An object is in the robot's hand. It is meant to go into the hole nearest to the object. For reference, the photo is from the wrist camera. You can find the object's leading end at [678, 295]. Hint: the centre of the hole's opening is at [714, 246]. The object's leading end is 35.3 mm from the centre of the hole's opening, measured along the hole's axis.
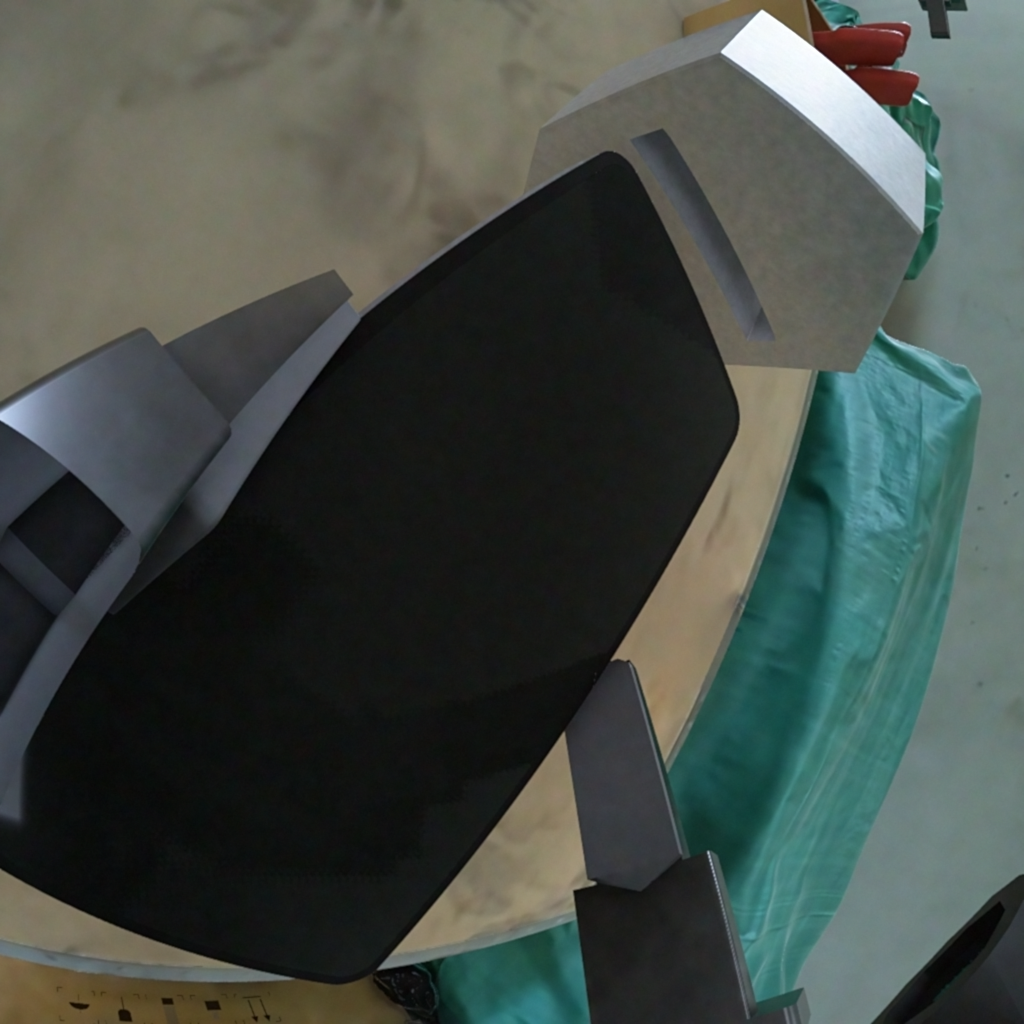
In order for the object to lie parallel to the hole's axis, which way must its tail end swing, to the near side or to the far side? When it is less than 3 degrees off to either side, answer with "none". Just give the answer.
far side
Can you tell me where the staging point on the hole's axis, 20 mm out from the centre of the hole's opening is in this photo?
[692, 288]
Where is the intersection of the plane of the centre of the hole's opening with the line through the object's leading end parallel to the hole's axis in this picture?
[723, 215]
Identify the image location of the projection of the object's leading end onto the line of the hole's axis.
[671, 326]
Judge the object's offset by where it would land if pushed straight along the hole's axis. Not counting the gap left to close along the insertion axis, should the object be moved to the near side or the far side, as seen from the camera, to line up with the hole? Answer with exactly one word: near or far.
far
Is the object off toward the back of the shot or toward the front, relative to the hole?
Toward the front
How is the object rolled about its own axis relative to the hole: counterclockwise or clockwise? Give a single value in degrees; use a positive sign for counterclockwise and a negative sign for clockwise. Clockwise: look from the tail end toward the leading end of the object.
1
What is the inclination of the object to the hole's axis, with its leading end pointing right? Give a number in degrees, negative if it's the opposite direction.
5
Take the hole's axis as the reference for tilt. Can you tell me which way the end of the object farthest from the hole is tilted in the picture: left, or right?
Left
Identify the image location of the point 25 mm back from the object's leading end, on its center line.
[634, 352]
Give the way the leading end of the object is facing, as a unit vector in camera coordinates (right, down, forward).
[0.57, -0.73, 0.38]
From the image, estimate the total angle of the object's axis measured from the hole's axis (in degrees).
14
